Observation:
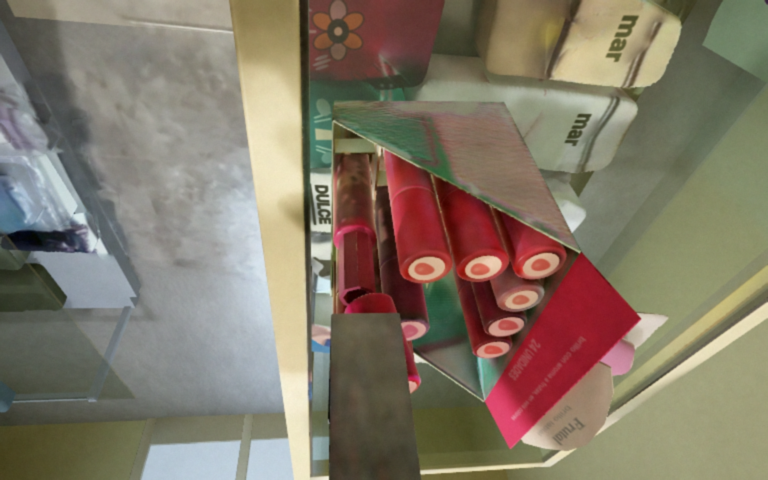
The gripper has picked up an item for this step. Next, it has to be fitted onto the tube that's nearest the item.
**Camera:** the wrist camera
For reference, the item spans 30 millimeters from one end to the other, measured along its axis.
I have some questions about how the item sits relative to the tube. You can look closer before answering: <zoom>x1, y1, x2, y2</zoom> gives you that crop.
<zoom>310, 250, 410, 350</zoom>
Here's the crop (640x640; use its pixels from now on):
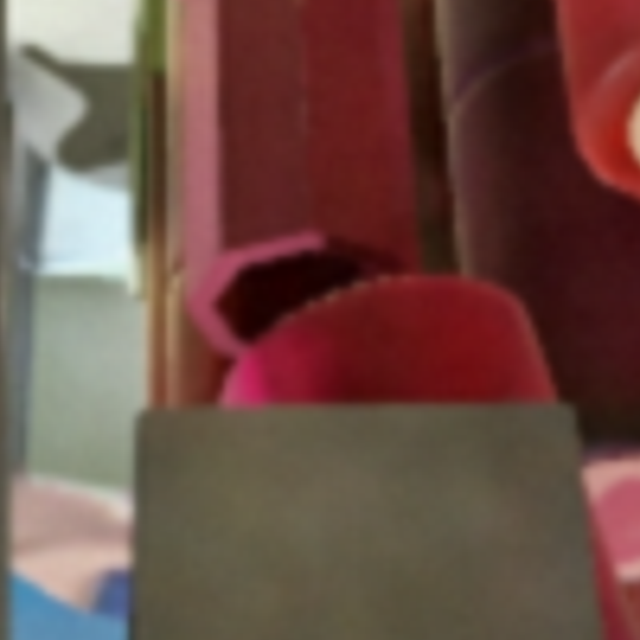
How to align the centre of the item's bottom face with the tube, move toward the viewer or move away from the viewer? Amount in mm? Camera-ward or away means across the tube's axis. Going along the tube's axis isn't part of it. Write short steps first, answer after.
Leading end at (375, 364), tube at (305, 305)
Gap along the axis ≈ 4.6 mm
Pushed straight on, it lands at (370, 293)
Its miss has a component of 7.4 px toward the viewer
Scale that way ≈ 10.63 px/mm
Offset = 7.4 / 10.63 = 0.7 mm
Answer: 0.7 mm away
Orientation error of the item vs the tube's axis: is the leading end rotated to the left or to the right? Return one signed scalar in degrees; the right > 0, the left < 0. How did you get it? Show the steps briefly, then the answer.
Leading end at (375, 364)
10 mm back along its center line: (425, 528)
If it were straight, that would be at (387, 530)
The difference has a component of 38.4 px to the right
At about 19.74 px/mm, that's 38.4 / 19.74 = 1.9 mm
Its rear end leans asin(1.9 / 10) = 11° that way, so its leading end points to the left
Answer: -11
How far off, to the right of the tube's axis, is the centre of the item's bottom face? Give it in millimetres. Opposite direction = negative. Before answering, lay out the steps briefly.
Leading end at (375, 364), tube at (305, 305)
Gap along the axis ≈ 4.6 mm
Pushed straight on, it lands at (370, 293)
Its miss has a component of 66.4 px to the right
Scale that way ≈ 18.41 px/mm
Offset = 66.4 / 18.41 = 3.6 mm
Answer: 3.6
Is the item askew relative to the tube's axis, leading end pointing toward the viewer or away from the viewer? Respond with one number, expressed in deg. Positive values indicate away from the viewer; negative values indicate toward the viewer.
-2
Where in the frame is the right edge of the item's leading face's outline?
(528, 327)
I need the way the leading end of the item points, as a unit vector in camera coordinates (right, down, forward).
[-0.27, -0.73, 0.63]
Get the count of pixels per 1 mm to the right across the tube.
18.4
